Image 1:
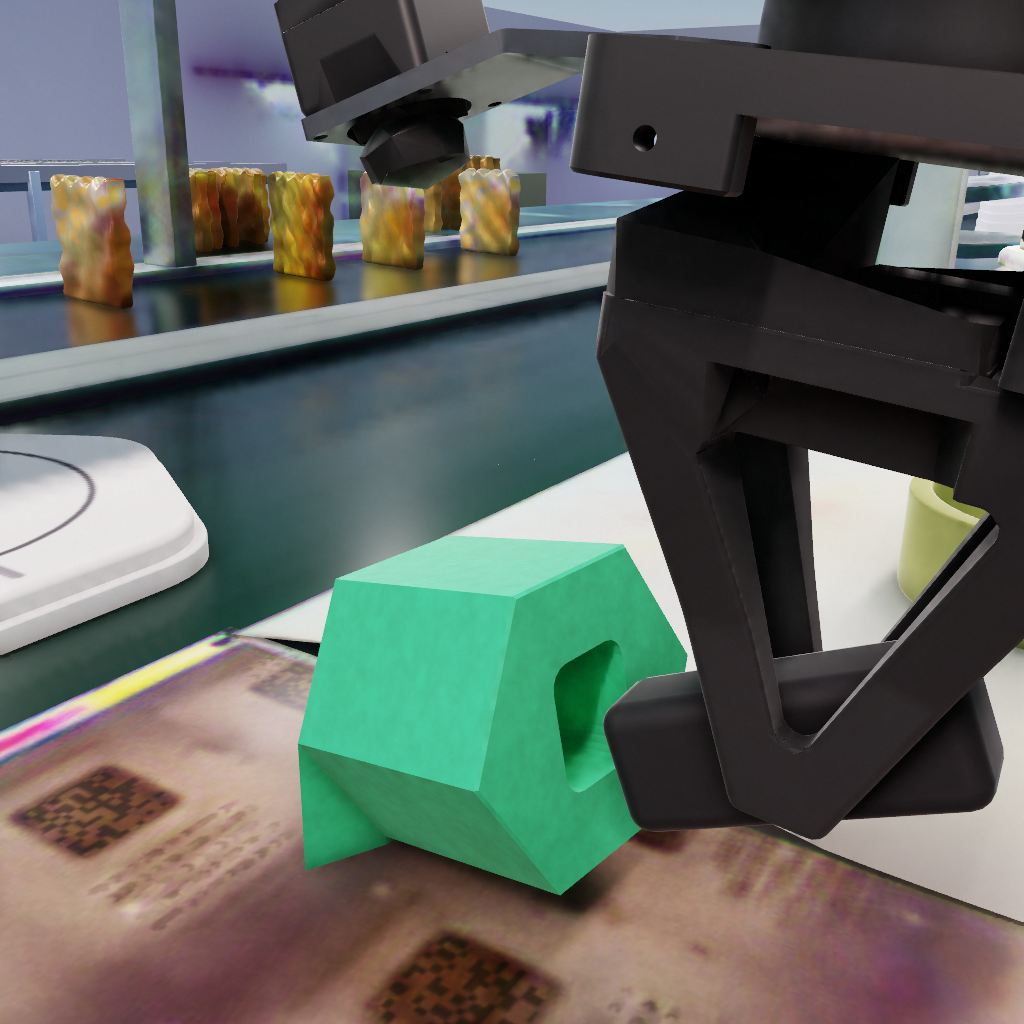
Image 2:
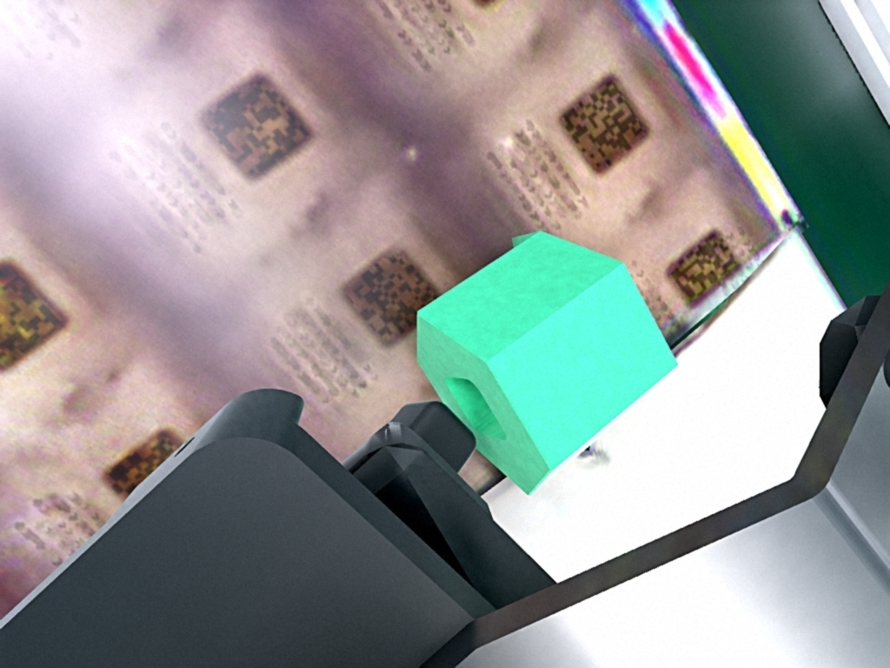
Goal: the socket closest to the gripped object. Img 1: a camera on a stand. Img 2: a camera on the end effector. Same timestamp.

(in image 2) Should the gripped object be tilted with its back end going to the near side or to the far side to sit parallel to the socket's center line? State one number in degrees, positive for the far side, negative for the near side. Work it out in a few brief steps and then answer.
If it were straight, the gripped object would be seen about 77° from end-on
It's seen about 71° from end-on
Its back end leans 77 - 71 = 6° to the near side, so its leading end points to the far side
So: 6
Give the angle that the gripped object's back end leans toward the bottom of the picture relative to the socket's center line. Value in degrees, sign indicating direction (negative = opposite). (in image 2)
15
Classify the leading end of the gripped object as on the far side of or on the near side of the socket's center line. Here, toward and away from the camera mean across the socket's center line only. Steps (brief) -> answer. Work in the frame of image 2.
Image 2: leading end at (444, 418), socket at (474, 407)
Image 1: leading end at (631, 754), socket at (595, 714)
Let g be the gap along the axis, d the offset away from image 2's camera, and s the offset downward in image 2
s ≈ -2.5 mm
In image 2 it looks 8.5 mm out along the axis: 0.96 g + 0.28 d = 8.5
In image 1 it looks 5.5 mm across the axis (down is positive): 0.69 d - 0.72 s = 5.5
Solving: g = 7.3 mm, d = 5.4 mm
So: Far side
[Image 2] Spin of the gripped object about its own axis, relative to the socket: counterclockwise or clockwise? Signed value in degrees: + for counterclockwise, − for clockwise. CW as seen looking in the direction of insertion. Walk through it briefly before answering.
Across its leading end, its midline runs from (424, 397) to (464, 438)
Matched to the socket, that would run from (424, 397) to (464, 438)
So it's rolled about 0°
So: 0
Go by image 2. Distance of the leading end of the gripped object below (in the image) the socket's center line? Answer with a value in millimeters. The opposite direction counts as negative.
-2.5
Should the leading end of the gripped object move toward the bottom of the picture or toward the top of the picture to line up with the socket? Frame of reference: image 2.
Down
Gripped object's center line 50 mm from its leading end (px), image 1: (932, 722)
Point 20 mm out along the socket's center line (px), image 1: (693, 733)
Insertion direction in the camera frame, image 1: [-0.74, -0.02, 0.67]
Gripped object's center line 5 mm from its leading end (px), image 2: (433, 432)
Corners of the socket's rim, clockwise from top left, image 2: (441, 376), (472, 379), (511, 442), (475, 431)
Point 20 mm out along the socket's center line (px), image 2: (415, 451)
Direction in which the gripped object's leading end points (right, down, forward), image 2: [0.58, -0.69, 0.44]
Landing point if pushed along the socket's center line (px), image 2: (464, 403)
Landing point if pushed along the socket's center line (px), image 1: (597, 747)
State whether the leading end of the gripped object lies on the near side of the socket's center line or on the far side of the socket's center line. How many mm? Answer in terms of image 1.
Far side, 2.2 mm
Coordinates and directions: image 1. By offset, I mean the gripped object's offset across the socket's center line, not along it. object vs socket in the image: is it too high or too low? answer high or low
low
